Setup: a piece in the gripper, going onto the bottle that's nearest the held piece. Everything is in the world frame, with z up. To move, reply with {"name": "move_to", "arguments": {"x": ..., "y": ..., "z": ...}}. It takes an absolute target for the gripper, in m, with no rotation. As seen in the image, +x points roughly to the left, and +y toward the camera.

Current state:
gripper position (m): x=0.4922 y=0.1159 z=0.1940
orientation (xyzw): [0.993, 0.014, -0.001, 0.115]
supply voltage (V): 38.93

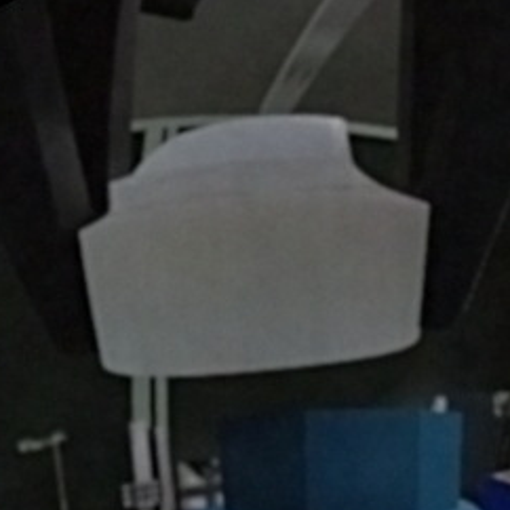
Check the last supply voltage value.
38.93 V
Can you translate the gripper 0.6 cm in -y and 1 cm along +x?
{"name": "move_to", "arguments": {"x": 0.5022, "y": 0.1099, "z": 0.1940}}
